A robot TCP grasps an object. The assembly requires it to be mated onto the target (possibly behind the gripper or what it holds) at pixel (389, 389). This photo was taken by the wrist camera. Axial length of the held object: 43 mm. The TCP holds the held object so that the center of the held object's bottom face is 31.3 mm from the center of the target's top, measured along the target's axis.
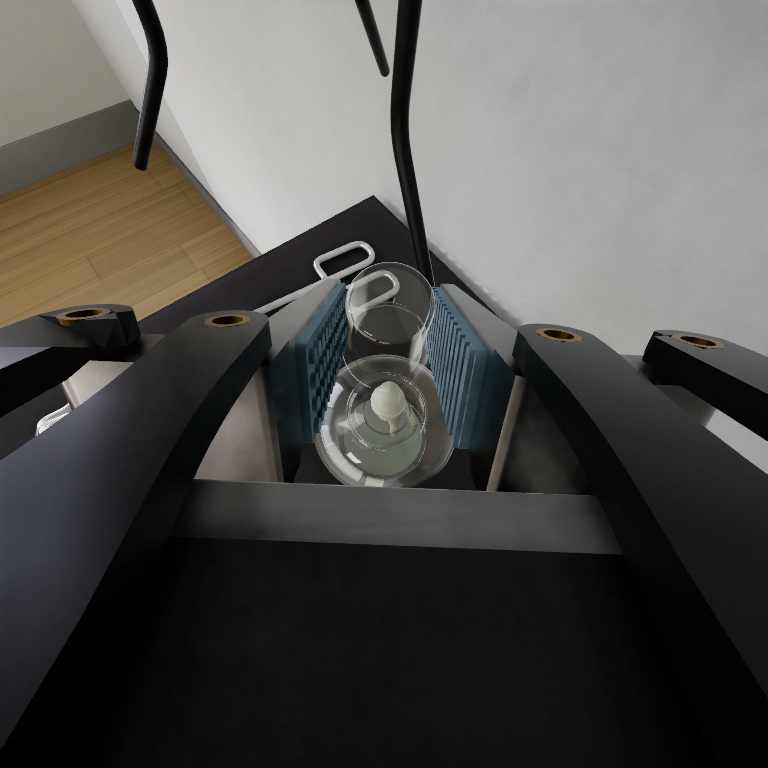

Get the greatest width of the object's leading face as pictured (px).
90 px
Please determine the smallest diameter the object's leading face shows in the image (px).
85 px
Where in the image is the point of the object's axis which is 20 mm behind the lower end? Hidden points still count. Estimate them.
(388, 328)
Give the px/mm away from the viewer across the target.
2.0
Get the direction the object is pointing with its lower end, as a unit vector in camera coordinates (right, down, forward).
[-0.01, 0.19, 0.98]
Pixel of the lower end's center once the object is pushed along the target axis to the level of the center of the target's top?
(384, 377)
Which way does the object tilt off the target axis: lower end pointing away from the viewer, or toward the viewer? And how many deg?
Away, 9.4°
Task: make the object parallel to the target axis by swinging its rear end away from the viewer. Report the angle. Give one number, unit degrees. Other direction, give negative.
9.4
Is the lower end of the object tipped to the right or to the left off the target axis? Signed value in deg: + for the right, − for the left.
0.1
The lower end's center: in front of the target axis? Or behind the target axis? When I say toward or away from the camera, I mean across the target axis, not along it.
Behind
